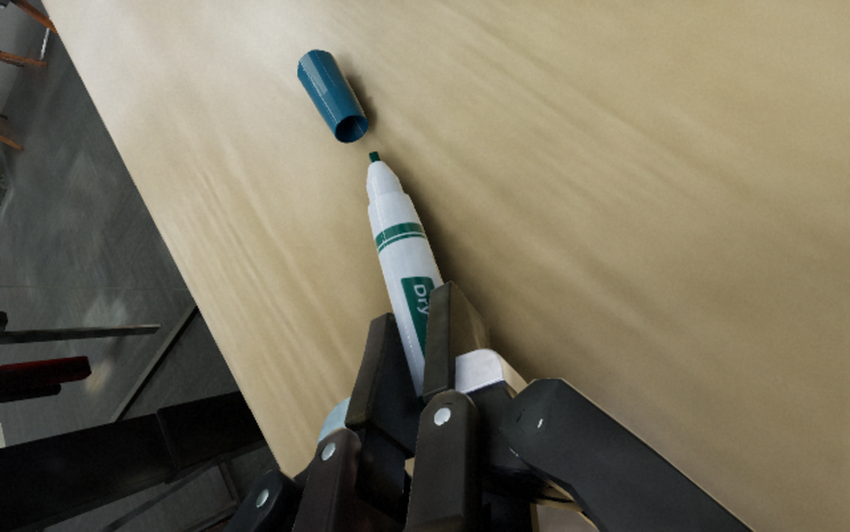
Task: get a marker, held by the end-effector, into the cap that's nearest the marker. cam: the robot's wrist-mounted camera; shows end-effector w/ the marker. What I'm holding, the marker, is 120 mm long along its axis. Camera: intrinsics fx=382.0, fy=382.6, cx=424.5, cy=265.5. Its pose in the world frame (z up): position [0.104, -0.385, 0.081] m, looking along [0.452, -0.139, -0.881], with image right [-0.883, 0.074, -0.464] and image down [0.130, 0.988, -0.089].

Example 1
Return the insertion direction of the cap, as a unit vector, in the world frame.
[0.45, -0.89, -0.01]
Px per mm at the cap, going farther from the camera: 1.9
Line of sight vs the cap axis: 48°
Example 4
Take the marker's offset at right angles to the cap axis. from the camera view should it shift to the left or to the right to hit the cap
to the left
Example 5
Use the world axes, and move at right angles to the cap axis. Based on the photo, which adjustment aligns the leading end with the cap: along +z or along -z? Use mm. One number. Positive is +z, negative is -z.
3.3
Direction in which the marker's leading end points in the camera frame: [-0.30, -0.88, 0.36]
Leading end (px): (372, 152)
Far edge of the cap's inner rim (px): (357, 139)
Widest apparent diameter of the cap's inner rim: 34 px
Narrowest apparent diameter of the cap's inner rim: 24 px
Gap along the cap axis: 11.9 mm
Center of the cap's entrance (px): (351, 129)
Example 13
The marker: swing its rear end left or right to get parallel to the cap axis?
Right
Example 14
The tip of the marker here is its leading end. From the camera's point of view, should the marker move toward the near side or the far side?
Toward the near side.
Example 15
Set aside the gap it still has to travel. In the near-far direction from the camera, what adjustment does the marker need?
Move it nearer the camera.
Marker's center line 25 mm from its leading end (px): (389, 207)
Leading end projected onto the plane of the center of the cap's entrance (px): (359, 130)
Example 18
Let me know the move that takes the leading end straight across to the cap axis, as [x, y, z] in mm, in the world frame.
[1.2, 0.6, 3.3]
